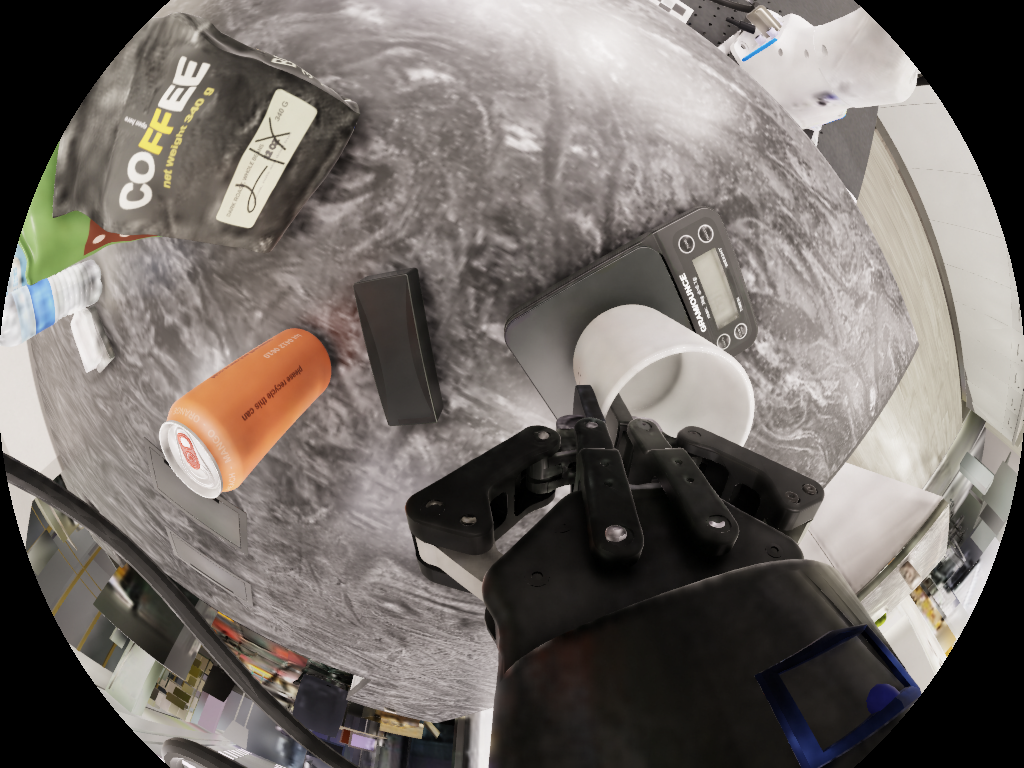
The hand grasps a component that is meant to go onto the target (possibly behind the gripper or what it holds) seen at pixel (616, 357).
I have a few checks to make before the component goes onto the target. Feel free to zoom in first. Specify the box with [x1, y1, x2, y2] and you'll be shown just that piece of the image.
[440, 130, 780, 470]
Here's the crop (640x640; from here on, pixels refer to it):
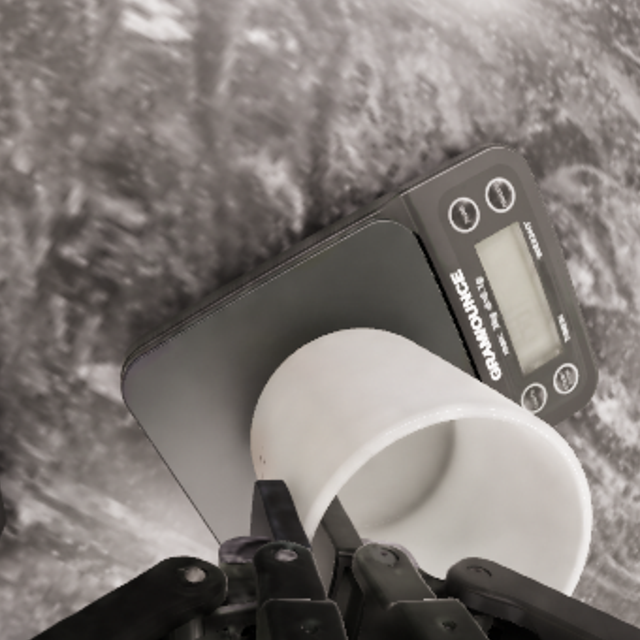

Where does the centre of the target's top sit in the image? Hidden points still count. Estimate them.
(332, 428)

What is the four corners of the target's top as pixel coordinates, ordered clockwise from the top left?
(104, 377), (401, 204), (511, 474), (263, 613)

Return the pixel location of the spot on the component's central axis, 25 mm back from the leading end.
(375, 459)

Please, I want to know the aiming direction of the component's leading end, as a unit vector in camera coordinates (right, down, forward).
[0.05, -0.39, 0.92]

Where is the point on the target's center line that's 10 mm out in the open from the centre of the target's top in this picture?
(339, 438)

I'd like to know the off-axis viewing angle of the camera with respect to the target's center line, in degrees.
27

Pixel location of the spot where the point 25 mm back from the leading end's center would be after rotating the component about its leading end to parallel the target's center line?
(378, 462)

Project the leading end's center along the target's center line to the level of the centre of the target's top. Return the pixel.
(342, 417)

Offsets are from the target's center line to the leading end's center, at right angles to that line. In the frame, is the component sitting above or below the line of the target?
Above

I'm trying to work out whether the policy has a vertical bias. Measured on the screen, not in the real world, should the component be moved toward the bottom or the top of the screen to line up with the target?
Bottom

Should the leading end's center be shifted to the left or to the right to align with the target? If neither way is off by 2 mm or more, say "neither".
Left

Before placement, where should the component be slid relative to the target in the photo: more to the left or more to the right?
It should be slid more to the left.

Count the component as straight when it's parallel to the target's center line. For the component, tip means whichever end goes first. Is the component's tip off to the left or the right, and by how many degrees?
The right, 3°

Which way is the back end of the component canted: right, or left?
It's canted left.

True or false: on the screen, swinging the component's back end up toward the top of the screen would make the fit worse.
True

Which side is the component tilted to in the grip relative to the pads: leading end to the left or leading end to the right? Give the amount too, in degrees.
0°
